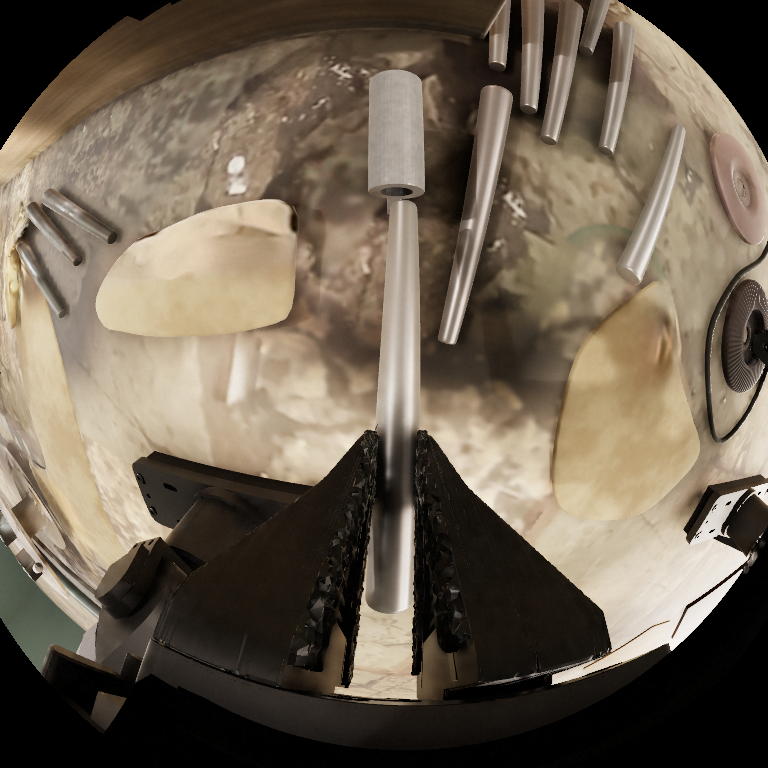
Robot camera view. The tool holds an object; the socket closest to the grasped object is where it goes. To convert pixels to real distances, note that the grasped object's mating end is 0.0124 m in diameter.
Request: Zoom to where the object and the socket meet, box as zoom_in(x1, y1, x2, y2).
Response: zoom_in(340, 170, 490, 320)
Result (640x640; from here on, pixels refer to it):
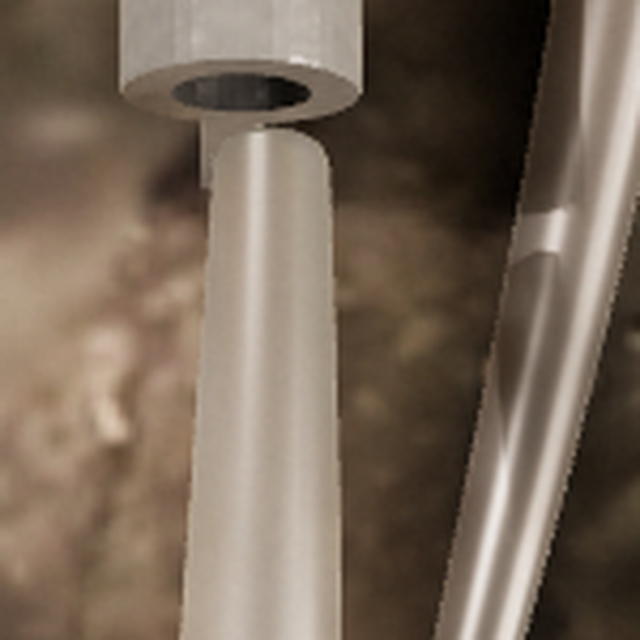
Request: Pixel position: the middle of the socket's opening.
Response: (240, 93)
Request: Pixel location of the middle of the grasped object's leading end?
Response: (271, 155)
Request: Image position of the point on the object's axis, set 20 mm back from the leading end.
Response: (268, 339)
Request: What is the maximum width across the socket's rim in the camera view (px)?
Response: 142
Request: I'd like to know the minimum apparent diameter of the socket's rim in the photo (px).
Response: 39
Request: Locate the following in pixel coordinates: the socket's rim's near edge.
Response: (240, 73)
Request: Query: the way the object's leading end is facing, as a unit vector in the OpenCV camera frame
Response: [0.04, -1.00, 0.05]
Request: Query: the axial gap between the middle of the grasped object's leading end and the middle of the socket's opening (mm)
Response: 6.8
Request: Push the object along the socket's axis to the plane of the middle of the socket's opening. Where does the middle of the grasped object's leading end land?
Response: (271, 87)
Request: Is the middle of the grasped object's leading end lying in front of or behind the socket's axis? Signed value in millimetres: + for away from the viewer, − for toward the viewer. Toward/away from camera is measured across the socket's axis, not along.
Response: -2.1
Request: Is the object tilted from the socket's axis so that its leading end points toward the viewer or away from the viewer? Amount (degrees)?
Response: 22° away
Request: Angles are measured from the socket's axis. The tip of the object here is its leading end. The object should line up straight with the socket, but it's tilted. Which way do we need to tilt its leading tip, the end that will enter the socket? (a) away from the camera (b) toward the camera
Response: b
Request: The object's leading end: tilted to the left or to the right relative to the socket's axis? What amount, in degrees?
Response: 1° right
